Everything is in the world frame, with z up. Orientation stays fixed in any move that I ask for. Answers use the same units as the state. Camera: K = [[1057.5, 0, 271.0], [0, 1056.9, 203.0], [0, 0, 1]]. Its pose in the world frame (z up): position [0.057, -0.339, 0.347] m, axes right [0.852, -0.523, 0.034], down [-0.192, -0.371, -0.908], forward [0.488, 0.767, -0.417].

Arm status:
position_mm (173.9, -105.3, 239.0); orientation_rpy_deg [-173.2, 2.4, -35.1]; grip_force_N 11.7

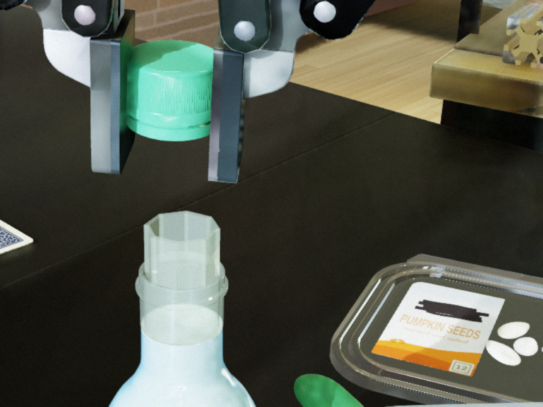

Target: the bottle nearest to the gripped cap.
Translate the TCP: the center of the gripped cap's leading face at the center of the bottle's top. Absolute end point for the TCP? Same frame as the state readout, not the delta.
(174.3, -109.5, 209.6)
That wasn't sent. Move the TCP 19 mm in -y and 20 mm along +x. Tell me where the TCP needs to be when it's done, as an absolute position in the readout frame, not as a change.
(193.9, -124.3, 239.0)
